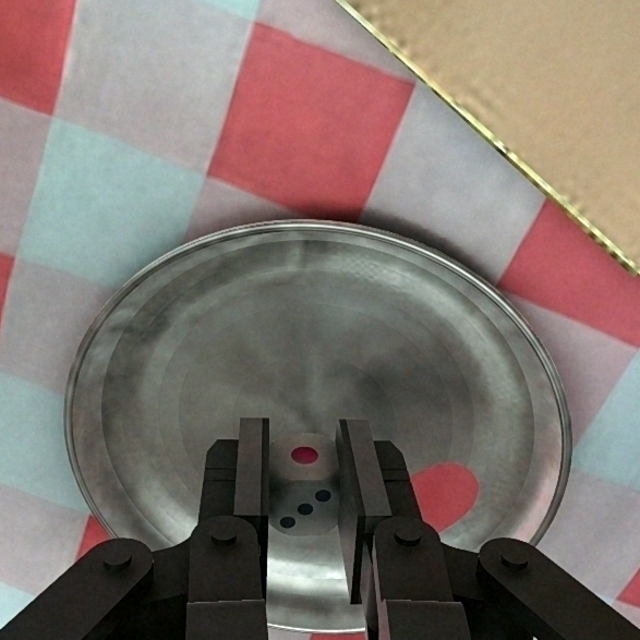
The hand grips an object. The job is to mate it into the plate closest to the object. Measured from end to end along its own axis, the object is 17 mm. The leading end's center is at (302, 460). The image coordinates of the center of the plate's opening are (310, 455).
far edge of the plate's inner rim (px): (284, 629)
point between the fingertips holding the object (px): (302, 469)
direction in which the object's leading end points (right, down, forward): [-0.04, -0.47, 0.88]
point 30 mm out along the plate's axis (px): (299, 530)
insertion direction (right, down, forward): [0.10, -0.42, 0.90]
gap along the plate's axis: 21.4 mm
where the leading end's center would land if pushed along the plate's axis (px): (309, 411)

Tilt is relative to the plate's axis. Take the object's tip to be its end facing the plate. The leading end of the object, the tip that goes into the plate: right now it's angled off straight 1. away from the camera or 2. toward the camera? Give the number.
2

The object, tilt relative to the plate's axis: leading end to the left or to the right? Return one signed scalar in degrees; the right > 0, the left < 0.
-8

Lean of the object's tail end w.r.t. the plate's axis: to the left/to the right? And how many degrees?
right, 8 degrees

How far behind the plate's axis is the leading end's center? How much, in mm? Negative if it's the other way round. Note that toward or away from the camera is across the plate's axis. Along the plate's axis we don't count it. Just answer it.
-14.3

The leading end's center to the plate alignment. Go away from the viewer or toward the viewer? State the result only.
away
